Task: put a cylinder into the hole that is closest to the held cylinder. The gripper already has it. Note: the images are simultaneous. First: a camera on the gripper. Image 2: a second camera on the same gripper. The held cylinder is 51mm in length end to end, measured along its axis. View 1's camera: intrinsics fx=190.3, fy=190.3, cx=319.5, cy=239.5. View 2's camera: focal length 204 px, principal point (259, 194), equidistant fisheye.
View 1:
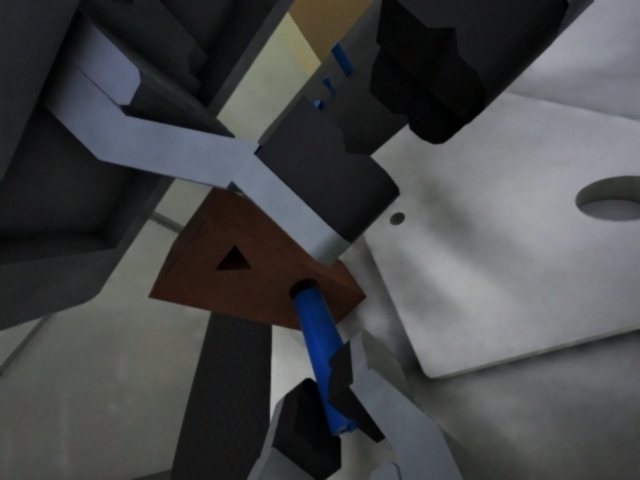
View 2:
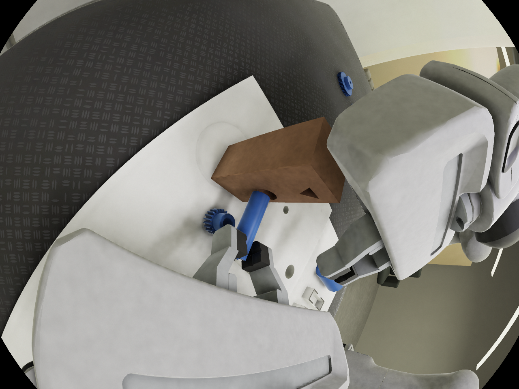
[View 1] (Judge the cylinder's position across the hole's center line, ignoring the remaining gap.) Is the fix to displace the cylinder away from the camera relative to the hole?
No
